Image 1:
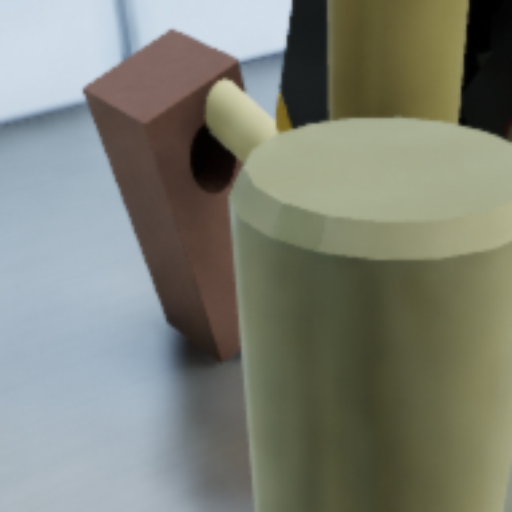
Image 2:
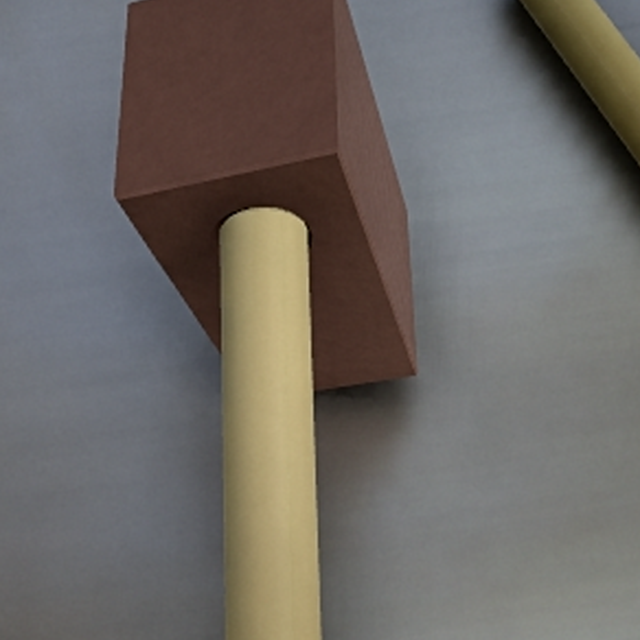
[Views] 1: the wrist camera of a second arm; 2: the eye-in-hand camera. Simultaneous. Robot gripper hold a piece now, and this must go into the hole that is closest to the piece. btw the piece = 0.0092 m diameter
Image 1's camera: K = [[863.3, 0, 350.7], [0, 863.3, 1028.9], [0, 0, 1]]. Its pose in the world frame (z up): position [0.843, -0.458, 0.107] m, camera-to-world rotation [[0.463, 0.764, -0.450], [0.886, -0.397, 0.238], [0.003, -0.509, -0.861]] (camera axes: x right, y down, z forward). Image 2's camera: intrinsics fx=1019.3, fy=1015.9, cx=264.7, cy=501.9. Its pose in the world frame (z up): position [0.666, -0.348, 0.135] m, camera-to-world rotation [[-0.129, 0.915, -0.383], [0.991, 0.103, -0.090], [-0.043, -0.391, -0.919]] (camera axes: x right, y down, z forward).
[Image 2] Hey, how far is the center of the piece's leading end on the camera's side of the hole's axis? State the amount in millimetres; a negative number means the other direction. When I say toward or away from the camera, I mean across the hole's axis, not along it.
+9
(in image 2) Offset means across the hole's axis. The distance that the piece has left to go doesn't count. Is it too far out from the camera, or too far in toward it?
Too far in toward the camera, 9 mm.
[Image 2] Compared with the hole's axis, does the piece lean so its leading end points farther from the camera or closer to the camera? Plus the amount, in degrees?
closer, 9.8°
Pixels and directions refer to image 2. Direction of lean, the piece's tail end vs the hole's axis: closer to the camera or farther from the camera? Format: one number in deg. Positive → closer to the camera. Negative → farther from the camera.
-9.8
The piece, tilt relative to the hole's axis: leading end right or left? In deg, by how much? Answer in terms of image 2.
left, 1.4°
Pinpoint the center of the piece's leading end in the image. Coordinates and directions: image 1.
(222, 108)
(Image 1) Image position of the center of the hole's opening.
(213, 158)
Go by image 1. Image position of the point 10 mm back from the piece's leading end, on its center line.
(247, 132)
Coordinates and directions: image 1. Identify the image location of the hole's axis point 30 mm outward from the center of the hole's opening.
(285, 200)
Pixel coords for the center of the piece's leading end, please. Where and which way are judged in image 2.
(263, 227)
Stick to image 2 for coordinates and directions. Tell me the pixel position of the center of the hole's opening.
(261, 240)
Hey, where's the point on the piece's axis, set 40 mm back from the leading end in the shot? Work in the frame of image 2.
(272, 605)
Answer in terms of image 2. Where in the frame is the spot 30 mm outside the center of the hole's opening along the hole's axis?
(260, 477)
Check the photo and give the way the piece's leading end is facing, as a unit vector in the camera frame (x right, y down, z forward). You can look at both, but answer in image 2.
[-0.02, -0.97, 0.23]
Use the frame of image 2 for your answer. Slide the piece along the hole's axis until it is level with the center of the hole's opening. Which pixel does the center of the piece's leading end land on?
(263, 188)
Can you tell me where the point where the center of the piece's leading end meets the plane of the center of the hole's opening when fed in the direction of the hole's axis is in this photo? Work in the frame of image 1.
(210, 102)
